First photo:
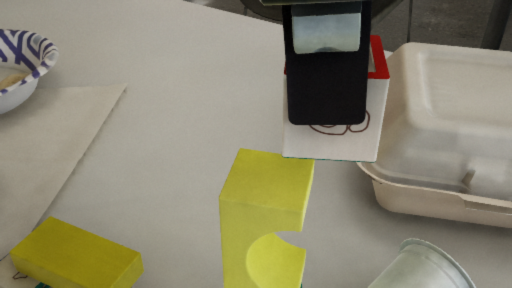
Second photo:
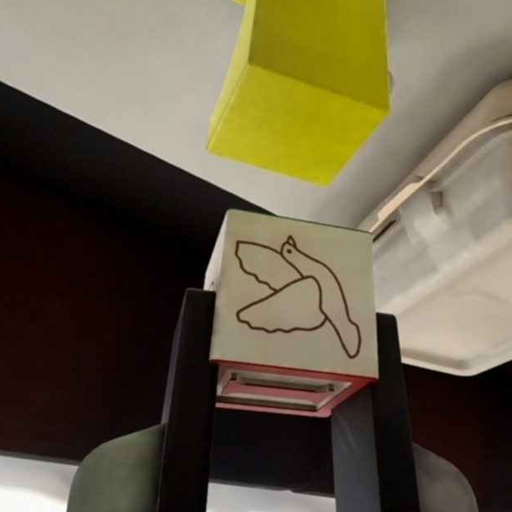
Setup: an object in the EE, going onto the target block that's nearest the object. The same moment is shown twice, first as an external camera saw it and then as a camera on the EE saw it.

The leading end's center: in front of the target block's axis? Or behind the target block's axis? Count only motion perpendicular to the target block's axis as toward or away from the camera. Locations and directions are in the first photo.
behind
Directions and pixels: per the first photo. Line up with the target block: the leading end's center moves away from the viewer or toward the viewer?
toward
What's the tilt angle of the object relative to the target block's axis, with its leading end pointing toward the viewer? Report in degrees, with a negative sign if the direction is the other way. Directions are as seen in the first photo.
0
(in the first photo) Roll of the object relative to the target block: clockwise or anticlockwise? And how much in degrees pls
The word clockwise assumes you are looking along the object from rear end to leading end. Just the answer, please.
7° anticlockwise
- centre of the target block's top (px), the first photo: (268, 176)
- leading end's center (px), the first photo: (327, 133)
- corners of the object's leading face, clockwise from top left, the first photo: (286, 108), (368, 112), (376, 163), (281, 157)
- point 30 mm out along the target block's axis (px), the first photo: (271, 104)
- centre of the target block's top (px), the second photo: (292, 134)
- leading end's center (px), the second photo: (284, 253)
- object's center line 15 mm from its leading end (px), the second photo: (280, 319)
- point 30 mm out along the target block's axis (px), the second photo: (284, 266)
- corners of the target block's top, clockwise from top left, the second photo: (247, 62), (392, 112), (326, 188), (203, 153)
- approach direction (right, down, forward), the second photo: [0.04, -0.85, 0.53]
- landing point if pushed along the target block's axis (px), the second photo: (288, 188)
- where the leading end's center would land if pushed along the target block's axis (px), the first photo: (323, 172)
